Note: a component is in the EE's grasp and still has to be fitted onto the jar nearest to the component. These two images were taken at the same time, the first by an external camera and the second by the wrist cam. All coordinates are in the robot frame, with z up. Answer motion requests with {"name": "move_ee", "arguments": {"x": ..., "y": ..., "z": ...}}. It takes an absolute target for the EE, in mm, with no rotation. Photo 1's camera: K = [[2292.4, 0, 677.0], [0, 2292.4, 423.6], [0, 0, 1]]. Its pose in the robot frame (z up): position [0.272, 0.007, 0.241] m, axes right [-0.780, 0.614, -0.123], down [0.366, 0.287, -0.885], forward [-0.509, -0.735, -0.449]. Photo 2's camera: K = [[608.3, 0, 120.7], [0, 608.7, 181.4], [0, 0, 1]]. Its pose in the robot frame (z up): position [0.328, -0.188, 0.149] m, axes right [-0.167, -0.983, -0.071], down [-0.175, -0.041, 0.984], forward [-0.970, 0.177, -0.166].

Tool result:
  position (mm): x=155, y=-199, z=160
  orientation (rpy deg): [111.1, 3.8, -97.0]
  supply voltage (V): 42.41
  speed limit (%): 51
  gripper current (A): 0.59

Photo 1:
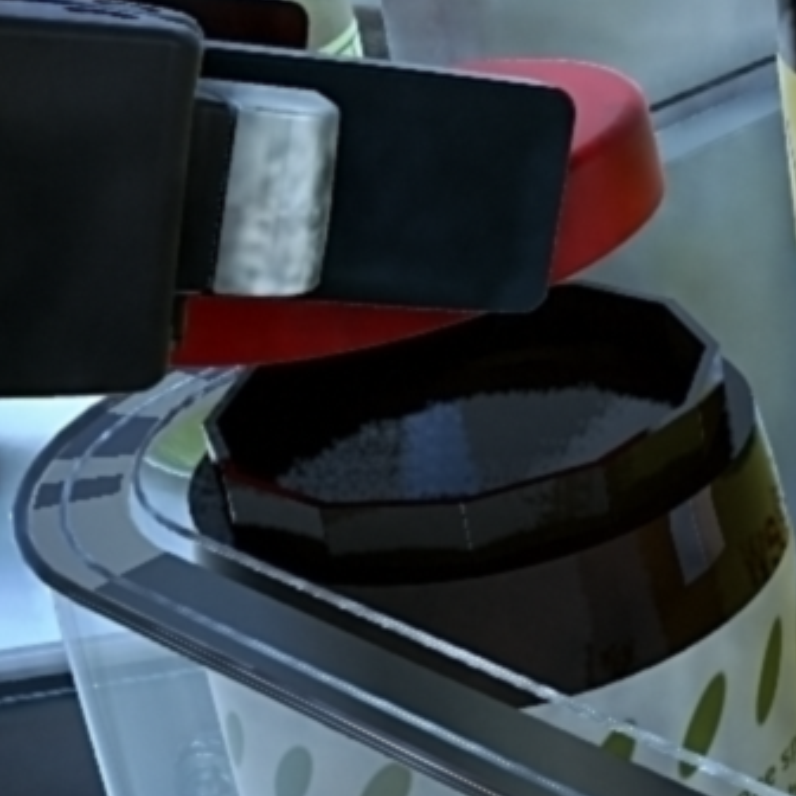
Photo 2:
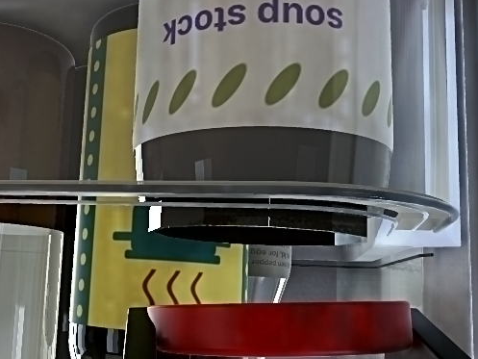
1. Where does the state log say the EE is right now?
x=155, y=-199, z=160
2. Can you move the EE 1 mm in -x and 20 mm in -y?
{"name": "move_ee", "arguments": {"x": 154, "y": -219, "z": 160}}
